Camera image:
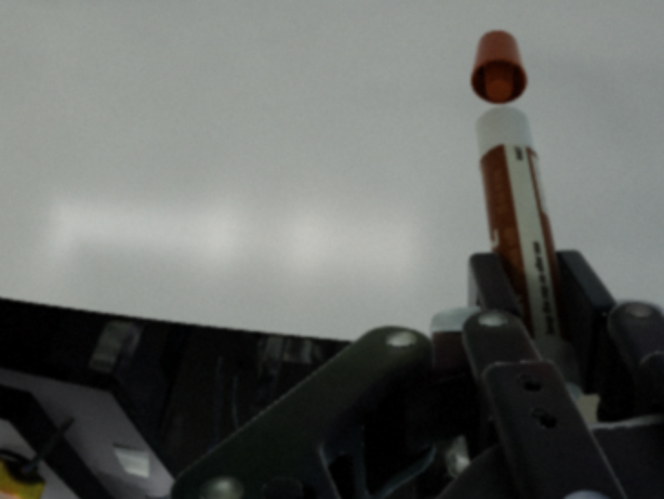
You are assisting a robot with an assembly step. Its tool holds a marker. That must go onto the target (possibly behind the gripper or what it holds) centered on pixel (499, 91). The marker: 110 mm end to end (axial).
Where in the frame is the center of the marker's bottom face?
(502, 126)

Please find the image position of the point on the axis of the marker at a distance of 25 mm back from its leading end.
(512, 184)

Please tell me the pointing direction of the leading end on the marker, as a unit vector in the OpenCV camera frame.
[-0.02, -0.78, 0.63]

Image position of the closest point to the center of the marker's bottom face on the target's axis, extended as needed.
(500, 122)

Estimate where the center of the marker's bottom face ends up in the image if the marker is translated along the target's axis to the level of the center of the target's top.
(501, 95)

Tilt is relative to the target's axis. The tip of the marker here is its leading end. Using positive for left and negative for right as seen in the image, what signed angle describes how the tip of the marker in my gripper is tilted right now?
6°

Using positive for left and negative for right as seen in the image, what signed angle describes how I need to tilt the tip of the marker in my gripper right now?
-6°

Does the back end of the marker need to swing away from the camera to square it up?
No

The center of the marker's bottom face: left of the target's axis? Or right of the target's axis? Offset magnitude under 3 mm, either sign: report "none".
none

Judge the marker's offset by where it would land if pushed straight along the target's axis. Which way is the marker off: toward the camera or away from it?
Away from the camera, 2 mm.

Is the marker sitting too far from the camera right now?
Yes
